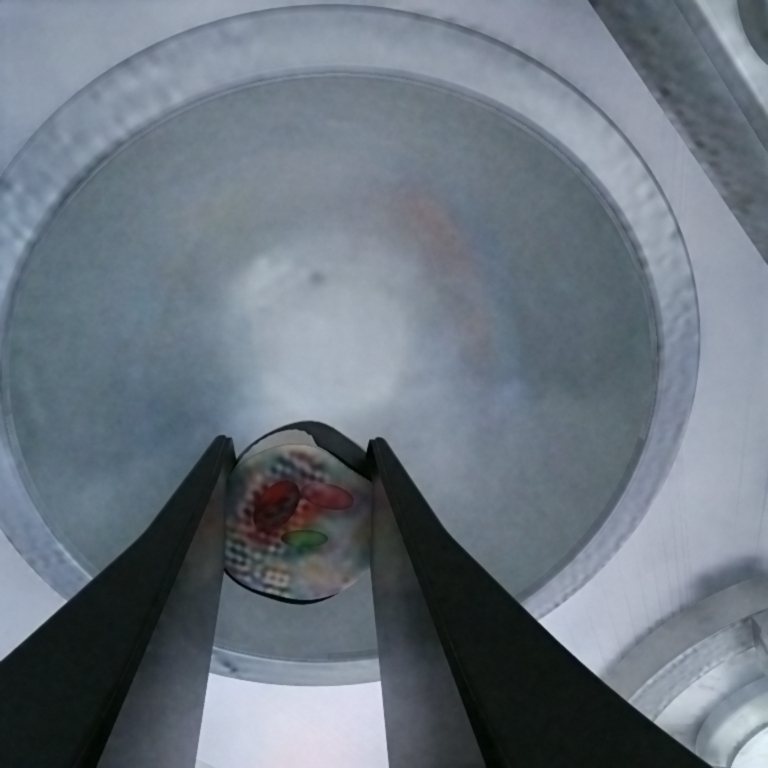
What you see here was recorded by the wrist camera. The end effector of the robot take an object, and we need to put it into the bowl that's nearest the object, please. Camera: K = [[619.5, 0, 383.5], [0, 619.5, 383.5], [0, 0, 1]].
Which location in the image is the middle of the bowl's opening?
(350, 431)
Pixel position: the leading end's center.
(307, 486)
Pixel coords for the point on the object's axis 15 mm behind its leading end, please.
(307, 521)
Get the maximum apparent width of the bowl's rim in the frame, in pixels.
660
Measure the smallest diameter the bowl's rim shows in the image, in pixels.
587
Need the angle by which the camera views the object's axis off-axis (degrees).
28
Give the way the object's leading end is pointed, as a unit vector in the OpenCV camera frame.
[-0.13, -0.31, 0.94]
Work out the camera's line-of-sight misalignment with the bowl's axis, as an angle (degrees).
30
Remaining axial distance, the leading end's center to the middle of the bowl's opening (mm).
2.1 mm
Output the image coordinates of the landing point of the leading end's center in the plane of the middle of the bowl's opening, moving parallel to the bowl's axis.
(307, 481)
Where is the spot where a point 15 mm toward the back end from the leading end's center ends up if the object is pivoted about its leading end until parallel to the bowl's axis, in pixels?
(307, 529)
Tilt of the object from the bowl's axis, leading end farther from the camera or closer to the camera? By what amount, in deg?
7 degrees farther
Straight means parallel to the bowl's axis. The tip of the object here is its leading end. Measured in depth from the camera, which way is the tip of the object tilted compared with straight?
Away from the camera
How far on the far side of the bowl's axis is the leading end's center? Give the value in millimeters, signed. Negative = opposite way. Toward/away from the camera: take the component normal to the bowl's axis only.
12.0
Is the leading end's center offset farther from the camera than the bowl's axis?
yes
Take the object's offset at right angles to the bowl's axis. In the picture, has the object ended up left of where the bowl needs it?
Yes
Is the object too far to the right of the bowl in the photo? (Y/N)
N
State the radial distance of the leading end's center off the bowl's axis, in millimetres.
15.8
